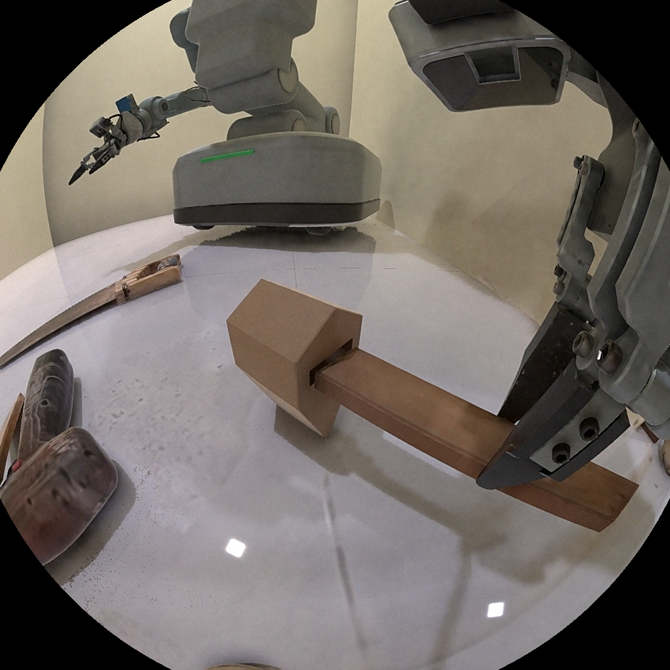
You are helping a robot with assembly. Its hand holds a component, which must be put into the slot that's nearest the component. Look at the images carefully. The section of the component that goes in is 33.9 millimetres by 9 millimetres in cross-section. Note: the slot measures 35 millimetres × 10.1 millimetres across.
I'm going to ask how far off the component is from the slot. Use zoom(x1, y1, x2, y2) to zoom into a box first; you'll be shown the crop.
zoom(250, 260, 510, 520)
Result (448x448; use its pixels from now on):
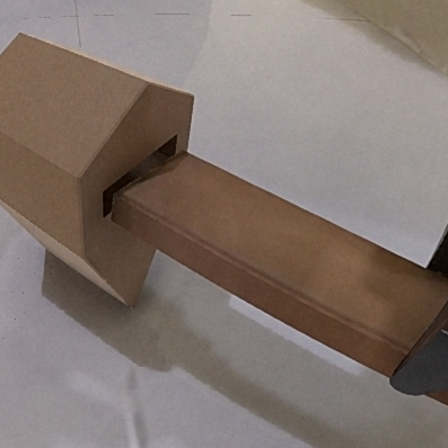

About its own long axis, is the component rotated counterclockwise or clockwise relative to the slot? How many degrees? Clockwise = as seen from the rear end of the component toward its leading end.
clockwise, 9°

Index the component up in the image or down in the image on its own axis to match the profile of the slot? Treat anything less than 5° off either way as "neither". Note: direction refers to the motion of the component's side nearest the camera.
down
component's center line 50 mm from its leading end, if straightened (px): (308, 263)
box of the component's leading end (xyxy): [106, 148, 182, 218]
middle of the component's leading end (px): (147, 180)
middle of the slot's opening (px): (142, 173)
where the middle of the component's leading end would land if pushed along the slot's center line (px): (139, 176)

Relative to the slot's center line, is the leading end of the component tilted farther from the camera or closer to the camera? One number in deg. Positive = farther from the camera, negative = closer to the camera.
1
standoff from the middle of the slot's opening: 3 mm

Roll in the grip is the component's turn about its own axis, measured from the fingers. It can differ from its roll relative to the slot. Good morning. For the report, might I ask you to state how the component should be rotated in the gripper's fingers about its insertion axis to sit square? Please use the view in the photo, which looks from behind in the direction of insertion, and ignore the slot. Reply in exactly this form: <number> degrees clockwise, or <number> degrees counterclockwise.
9 degrees counterclockwise

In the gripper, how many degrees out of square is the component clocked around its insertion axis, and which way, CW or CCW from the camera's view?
9° CW
